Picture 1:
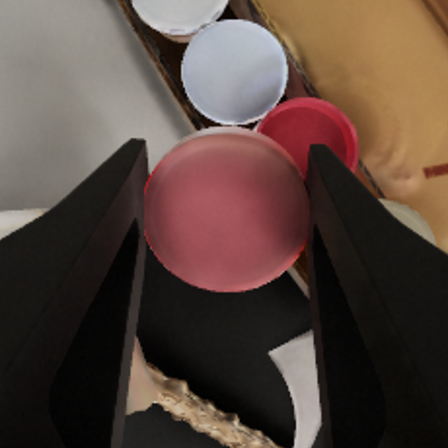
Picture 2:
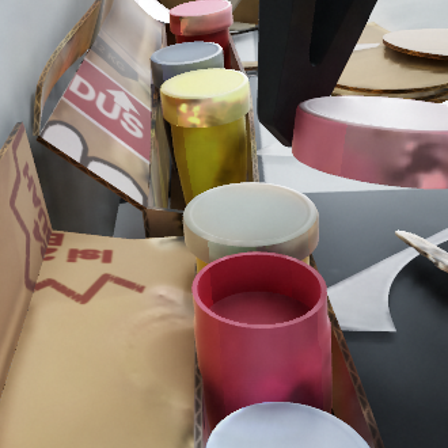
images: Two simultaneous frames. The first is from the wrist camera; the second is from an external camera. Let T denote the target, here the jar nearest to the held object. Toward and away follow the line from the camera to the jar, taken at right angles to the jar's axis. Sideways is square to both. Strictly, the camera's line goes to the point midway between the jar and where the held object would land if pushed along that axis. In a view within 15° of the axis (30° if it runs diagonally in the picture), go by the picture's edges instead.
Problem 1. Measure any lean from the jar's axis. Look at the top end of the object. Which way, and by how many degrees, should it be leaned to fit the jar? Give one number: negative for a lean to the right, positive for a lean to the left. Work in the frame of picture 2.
+8°

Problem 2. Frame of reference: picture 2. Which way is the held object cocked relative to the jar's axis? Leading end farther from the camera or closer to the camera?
closer

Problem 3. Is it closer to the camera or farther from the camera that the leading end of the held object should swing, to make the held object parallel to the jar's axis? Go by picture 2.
farther
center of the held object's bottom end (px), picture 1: (227, 203)
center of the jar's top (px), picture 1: (306, 149)
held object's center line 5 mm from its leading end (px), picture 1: (226, 210)
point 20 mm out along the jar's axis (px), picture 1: (320, 142)
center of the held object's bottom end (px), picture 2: (384, 162)
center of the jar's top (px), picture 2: (257, 287)
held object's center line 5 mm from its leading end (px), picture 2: (388, 134)
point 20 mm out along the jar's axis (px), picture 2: (250, 197)
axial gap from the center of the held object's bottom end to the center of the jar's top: 25.1 mm
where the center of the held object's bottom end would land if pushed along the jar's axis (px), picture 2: (383, 282)
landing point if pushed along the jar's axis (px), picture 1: (225, 202)

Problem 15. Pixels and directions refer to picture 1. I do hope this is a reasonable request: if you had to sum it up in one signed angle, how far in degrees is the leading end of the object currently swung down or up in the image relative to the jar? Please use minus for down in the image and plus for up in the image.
+14°

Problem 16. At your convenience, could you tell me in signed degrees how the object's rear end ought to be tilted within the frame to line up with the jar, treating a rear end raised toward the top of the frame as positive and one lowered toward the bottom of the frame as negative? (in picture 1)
+14°
